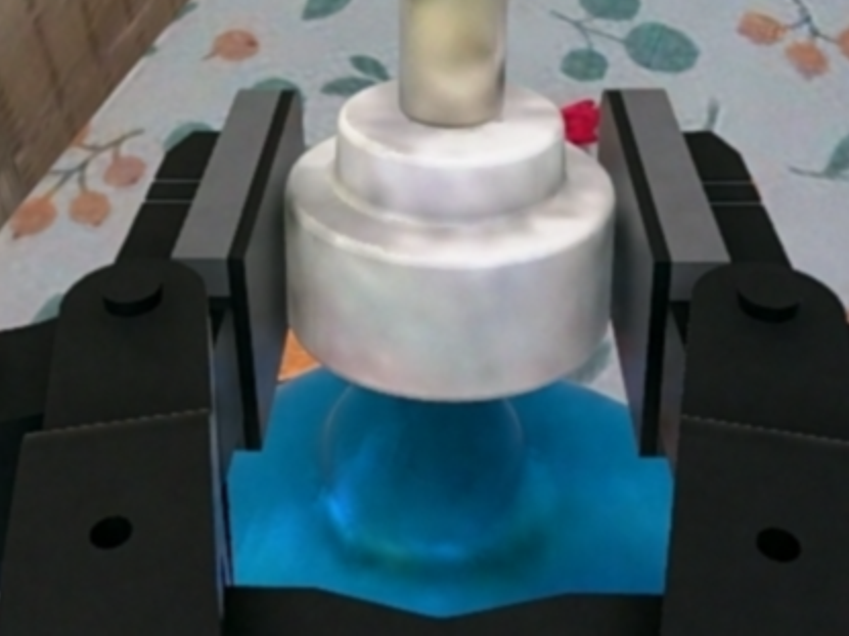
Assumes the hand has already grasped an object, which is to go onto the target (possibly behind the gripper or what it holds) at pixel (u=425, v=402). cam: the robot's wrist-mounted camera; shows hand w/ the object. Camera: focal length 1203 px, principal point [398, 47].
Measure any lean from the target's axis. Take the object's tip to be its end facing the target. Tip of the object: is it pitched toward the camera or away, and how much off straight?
Toward, 25°

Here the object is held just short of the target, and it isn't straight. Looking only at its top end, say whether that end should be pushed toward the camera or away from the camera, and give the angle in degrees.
Toward the camera, 25°

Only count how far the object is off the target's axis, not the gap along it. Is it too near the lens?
Yes

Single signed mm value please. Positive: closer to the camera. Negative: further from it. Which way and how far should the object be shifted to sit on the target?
-11.2

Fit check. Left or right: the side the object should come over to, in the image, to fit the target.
Left

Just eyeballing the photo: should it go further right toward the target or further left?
It should go further left.
